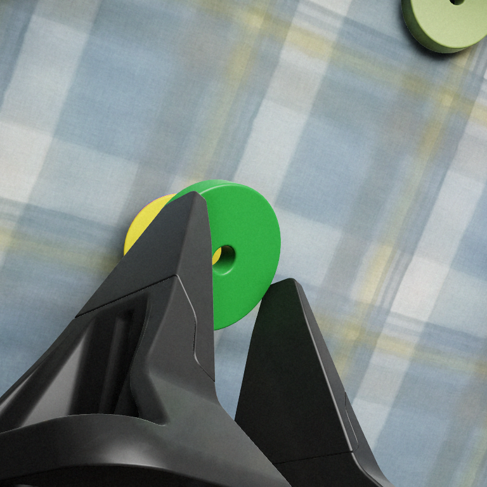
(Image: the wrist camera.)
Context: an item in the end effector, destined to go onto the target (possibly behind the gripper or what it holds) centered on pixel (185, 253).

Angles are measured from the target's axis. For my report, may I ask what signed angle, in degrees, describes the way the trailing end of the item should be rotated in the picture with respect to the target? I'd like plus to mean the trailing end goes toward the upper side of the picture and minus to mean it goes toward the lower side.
+10°
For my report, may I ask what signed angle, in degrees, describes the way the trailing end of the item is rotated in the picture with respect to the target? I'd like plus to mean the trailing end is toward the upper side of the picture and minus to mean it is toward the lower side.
-10°
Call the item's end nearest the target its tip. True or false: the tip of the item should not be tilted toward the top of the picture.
True
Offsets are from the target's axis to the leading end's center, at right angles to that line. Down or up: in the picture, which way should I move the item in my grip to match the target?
down
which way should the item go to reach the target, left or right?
left
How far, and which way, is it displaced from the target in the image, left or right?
4 mm right
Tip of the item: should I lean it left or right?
Right.
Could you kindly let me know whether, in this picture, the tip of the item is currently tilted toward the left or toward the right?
The tip is tilted toward the left.
